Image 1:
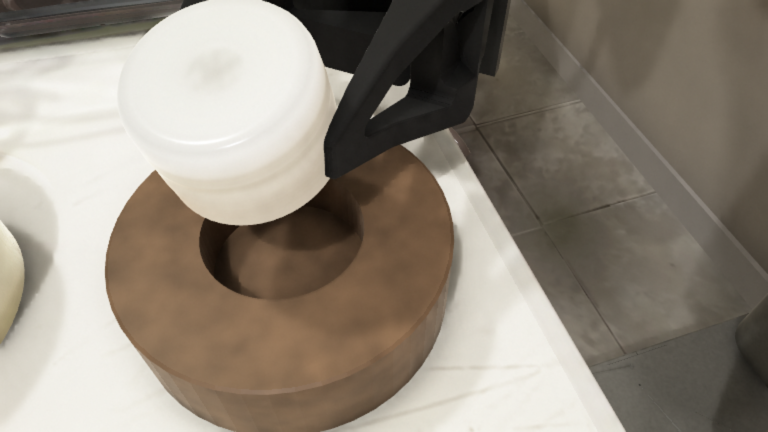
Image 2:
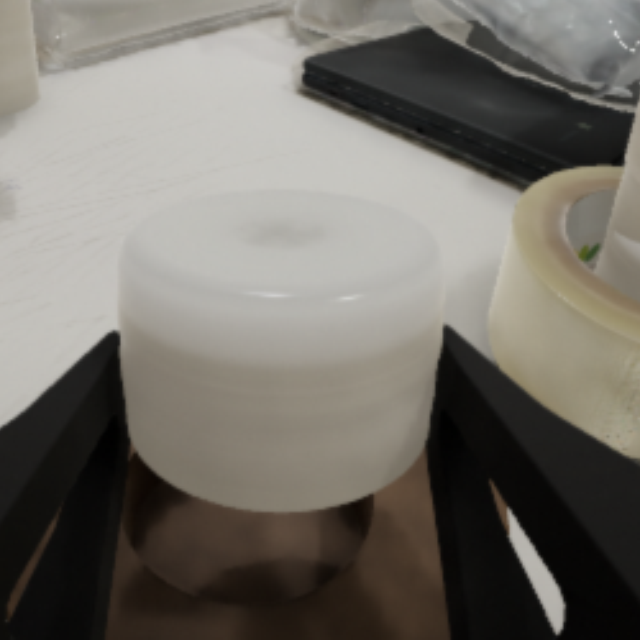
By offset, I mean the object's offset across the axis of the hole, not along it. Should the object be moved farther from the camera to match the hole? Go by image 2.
Yes

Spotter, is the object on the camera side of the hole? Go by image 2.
Yes

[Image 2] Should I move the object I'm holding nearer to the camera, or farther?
I should move it farther.

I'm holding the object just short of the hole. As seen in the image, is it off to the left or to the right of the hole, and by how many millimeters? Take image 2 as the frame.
To the right, 6.2 mm

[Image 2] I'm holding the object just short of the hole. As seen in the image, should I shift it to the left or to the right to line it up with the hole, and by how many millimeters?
To the left, 6.2 mm

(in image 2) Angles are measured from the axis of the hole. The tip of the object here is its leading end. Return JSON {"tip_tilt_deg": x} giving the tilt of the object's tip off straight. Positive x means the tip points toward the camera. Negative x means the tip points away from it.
{"tip_tilt_deg": 14}

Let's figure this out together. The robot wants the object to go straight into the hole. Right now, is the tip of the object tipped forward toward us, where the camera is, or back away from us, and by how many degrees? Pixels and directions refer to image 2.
Forward toward us, 14 degrees.
